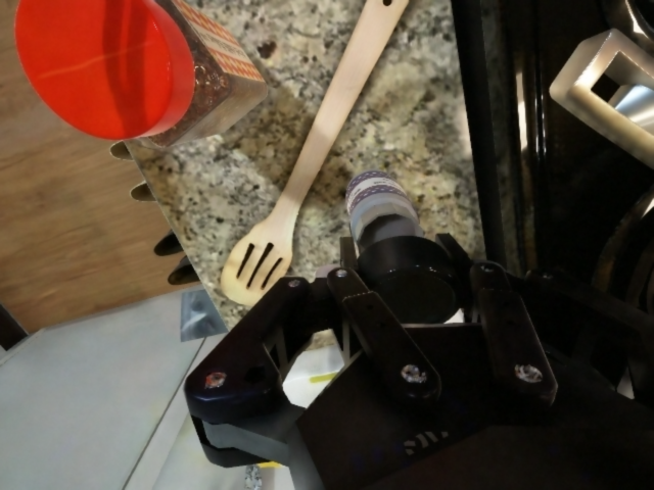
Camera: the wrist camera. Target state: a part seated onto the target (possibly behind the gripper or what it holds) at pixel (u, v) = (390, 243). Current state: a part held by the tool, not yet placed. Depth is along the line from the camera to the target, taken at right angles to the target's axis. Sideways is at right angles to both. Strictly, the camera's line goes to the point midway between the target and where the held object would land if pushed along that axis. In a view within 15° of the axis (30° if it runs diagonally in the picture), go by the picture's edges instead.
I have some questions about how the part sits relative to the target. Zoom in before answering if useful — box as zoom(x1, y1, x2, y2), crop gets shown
zoom(310, 180, 500, 370)
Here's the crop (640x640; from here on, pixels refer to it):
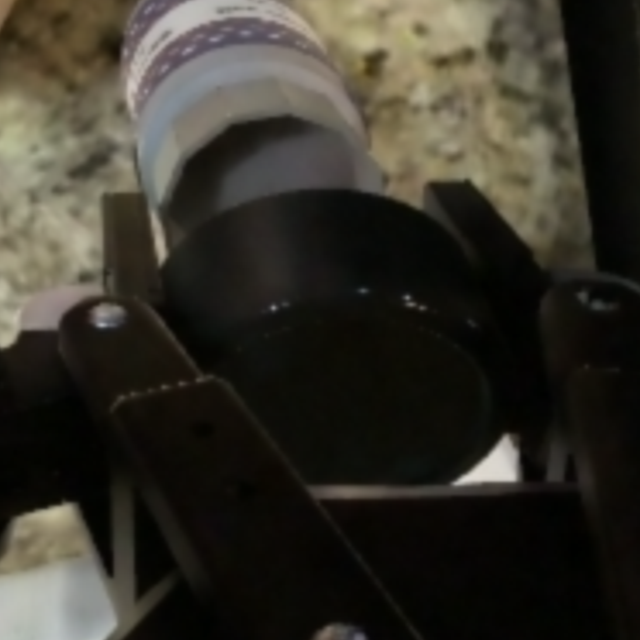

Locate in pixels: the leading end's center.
(304, 305)

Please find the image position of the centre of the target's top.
(272, 214)

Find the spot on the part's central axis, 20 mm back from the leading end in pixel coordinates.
(332, 416)

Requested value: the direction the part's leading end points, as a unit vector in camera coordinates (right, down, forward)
[0.00, -0.65, 0.76]

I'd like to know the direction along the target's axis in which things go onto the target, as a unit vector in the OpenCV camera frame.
[0.02, -0.41, 0.91]

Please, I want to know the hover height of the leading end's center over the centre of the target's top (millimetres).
36.4 mm

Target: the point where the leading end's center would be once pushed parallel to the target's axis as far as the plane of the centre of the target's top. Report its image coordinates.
(264, 202)

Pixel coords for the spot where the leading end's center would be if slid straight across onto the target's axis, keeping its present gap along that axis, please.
(312, 319)

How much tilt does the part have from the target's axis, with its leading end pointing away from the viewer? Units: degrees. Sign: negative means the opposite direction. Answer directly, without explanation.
-15

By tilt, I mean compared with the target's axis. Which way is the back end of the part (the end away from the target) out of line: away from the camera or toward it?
Away from the camera

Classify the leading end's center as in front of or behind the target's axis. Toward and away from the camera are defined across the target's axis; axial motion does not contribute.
in front

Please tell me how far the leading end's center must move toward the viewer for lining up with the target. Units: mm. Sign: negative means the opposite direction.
-2.7
